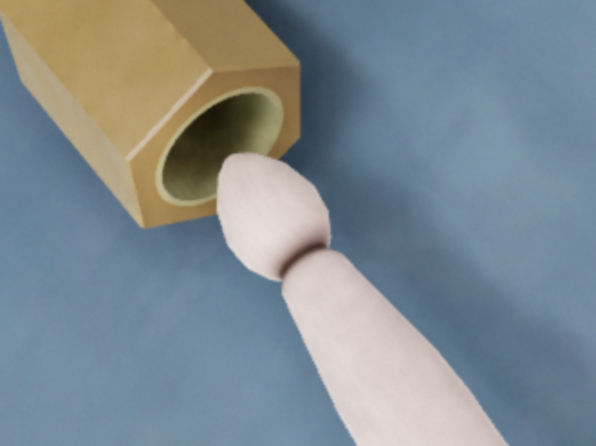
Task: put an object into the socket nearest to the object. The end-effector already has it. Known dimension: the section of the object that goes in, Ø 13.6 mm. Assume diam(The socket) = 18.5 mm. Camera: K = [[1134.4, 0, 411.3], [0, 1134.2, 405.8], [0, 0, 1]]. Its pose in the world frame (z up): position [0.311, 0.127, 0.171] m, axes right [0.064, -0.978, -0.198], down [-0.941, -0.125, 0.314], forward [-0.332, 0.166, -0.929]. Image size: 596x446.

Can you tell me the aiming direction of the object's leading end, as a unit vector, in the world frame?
[0.58, 0.69, -0.44]

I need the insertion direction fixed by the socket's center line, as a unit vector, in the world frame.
[0.56, 0.75, -0.35]

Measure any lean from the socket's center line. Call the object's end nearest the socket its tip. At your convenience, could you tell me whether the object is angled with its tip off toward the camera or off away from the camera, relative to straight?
Away

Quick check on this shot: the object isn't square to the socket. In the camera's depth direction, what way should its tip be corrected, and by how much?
Toward the camera, 4°

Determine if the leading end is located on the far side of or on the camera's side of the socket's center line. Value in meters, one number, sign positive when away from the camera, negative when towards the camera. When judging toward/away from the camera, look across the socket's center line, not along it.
0.0016

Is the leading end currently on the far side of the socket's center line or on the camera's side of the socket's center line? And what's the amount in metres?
0.0016 m to the far side

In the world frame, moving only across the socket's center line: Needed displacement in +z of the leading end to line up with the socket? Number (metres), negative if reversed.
0.0014

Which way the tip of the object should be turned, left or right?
It should be turned to the left.

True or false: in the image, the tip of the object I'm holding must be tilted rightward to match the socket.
False

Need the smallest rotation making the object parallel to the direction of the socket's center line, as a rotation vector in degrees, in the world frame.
[5, -3, 3]
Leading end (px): [231, 158]
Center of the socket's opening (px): [221, 148]
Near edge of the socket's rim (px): [195, 118]
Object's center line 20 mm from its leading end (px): [308, 266]
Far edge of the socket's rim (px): [244, 175]
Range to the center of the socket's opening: 15.7 cm
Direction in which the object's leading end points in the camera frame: [-0.55, -0.77, 0.33]
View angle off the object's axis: 56°
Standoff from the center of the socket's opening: 0.0012 m
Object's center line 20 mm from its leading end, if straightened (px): [321, 262]
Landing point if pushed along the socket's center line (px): [225, 152]
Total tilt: 6°
